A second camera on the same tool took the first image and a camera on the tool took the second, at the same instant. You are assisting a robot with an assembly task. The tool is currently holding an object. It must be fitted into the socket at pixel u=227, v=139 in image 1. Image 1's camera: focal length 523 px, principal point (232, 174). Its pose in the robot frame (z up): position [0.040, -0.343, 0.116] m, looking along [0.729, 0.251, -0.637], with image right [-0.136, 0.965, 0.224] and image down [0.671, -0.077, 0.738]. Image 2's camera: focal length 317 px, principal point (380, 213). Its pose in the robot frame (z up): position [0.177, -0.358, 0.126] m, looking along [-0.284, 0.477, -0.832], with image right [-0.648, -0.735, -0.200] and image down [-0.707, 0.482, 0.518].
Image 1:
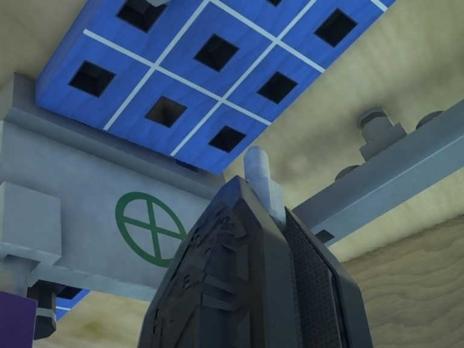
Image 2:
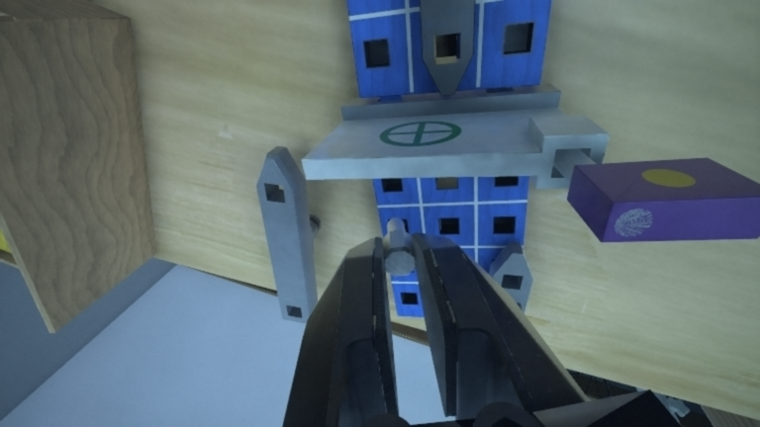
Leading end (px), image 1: (255, 151)
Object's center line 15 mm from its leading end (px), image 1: (258, 191)
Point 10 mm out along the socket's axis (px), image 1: (234, 164)
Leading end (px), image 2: (395, 221)
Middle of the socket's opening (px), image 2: (391, 182)
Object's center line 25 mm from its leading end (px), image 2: (399, 260)
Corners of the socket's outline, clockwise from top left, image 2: (381, 174), (400, 173), (402, 190), (383, 191)
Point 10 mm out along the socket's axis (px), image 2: (387, 194)
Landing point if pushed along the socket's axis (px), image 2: (400, 203)
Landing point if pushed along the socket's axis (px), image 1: (242, 114)
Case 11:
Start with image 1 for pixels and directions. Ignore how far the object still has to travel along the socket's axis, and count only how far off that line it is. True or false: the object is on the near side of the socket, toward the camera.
True
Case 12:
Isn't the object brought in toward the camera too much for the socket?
Yes
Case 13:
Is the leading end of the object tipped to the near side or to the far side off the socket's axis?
Far side
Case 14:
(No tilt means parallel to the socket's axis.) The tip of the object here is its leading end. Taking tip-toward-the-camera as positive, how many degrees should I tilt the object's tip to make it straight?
9 degrees
